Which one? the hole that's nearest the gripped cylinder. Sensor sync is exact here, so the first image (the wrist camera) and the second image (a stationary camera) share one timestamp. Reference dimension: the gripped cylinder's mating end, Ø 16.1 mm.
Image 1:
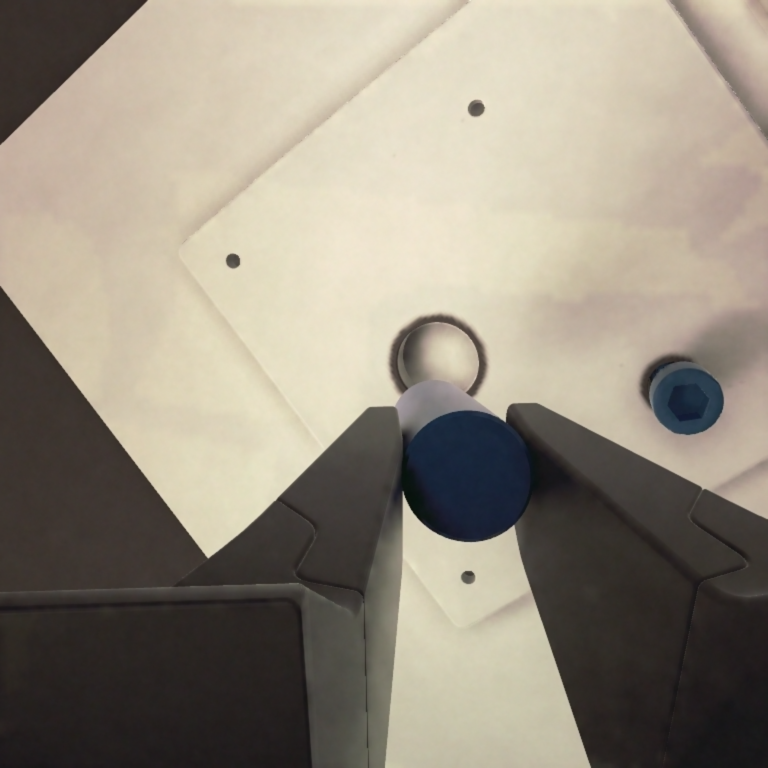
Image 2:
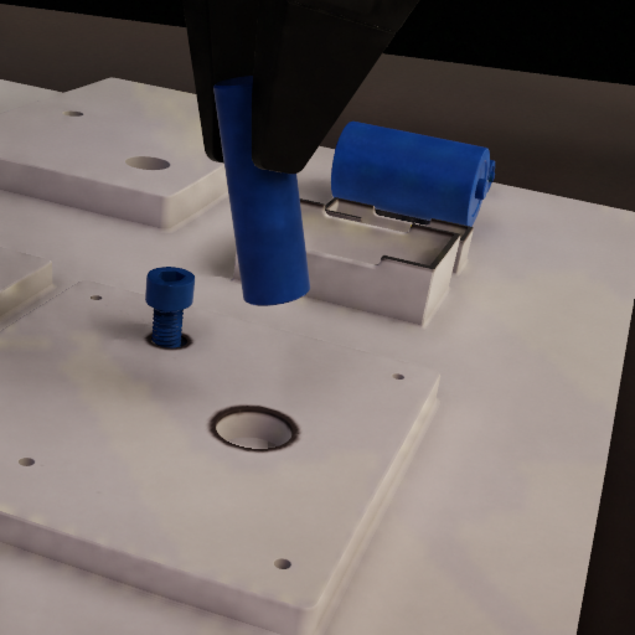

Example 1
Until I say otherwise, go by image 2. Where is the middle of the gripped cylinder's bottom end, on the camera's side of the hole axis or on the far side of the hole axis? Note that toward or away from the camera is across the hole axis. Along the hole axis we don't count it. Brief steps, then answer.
Image 2: leading end at (277, 295), hole at (254, 427)
Image 1: leading end at (435, 423), hole at (437, 363)
Let g be the gap along the axis, d the offset away from image 2's camera, and s the offset to the right in image 2
s ≈ 1.9 mm
In image 2 it looks 30.5 mm out along the axis: 0.86 g + 0.51 d = 30.5
In image 1 it looks 5.5 mm across the axis (right is positive): 1.0 d - 0.07 s = 5.5
Solving: g = 32.1 mm, d = 5.6 mm
=> far side
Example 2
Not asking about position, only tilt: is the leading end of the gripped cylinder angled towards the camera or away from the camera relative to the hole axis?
towards
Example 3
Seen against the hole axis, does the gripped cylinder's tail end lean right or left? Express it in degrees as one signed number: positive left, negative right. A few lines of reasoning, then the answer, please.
Leading end at (277, 295)
30 mm back along its center line: (260, 167)
If it were straight, that would be at (291, 170)
The difference has a component of 31.7 px left
At about 4.57 px/mm, that's 31.7 / 4.57 = 6.9 mm
Its tail end leans asin(6.9 / 30) = 13° that way, so its leading end points right
=> 13
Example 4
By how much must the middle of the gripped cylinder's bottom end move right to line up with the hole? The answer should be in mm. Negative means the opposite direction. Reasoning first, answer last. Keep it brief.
Leading end at (277, 295), hole at (254, 427)
Gap along the axis ≈ 32.1 mm
Pushed straight in, it lands at (263, 417)
Its miss has a component of 8.1 px right
Scale that way ≈ 4.18 px/mm
Offset = 8.1 / 4.18 = 1.9 mm
=> -1.9
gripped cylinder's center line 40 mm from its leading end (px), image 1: (460, 463)
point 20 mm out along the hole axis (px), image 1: (425, 382)
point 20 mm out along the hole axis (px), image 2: (262, 352)
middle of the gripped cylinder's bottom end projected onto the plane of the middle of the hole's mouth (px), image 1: (452, 385)
